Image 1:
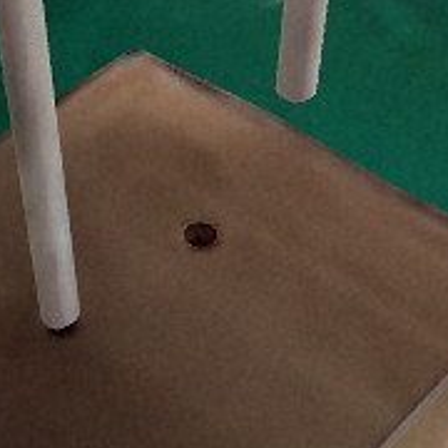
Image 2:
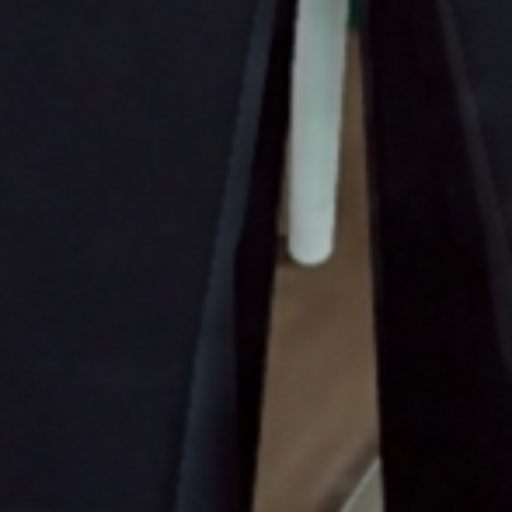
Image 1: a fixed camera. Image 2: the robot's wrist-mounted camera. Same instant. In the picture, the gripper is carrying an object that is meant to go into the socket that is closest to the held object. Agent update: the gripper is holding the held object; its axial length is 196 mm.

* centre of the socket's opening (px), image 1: (200, 234)
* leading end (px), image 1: (295, 93)
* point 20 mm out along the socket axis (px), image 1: (207, 115)
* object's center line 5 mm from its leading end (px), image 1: (299, 58)
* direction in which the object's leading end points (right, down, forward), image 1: [0.05, 0.66, 0.75]
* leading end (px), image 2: (310, 248)
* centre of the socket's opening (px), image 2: (282, 249)
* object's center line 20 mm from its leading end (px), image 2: (313, 169)
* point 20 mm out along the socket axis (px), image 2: (283, 182)
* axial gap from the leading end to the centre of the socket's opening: 22.3 mm
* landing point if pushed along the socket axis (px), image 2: (306, 317)
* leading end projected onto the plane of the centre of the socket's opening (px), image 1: (277, 228)
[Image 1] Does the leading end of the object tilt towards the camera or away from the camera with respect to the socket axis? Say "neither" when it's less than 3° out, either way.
neither
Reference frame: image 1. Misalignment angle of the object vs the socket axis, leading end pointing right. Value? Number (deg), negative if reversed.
1.0
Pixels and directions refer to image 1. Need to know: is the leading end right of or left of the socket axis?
right
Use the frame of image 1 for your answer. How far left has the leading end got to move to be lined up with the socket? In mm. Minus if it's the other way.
10.0
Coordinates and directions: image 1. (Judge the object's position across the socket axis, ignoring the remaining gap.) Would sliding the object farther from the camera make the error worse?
Yes
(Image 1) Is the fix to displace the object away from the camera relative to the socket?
No
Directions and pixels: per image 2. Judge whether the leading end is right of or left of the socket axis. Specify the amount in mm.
3.2 mm right
